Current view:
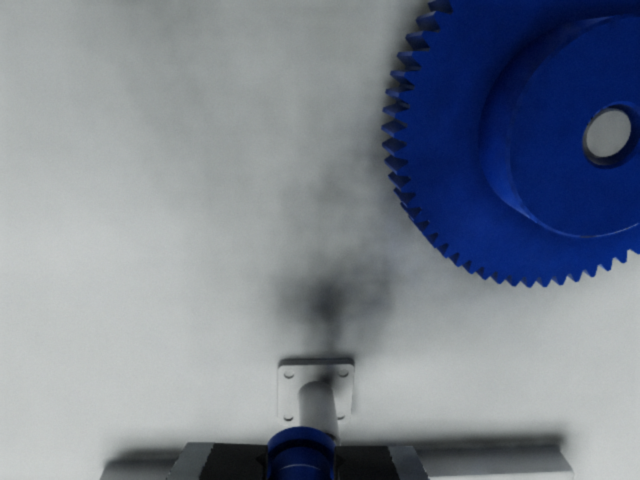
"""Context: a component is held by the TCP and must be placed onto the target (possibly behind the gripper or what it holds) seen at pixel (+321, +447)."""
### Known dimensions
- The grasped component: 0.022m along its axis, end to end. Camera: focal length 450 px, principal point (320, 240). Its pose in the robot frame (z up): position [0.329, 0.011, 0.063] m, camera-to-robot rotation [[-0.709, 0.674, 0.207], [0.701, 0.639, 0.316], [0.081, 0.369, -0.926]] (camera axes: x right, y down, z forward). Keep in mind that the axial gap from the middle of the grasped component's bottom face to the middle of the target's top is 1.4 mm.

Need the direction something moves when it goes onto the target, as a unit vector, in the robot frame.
[0.00, 0.00, -1.00]
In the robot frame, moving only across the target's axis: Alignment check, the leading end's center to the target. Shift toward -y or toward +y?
+y
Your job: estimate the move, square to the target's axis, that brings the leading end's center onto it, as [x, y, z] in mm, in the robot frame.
[-2.8, 2.9, 0.0]
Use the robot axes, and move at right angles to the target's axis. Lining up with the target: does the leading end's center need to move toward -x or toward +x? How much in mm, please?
-x, 3 mm
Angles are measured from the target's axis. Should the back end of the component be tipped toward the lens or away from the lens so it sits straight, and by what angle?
Away from the lens, 2°
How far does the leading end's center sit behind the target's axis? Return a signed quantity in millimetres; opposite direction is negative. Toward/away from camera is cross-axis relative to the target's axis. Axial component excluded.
0
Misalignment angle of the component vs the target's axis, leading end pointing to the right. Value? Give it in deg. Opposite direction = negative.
4
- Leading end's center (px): (301, 453)
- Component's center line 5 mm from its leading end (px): (300, 474)
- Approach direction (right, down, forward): [-0.08, -0.37, 0.93]
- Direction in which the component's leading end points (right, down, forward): [-0.01, -0.35, 0.94]
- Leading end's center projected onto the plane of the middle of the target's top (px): (300, 448)
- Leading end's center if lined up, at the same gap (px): (321, 452)
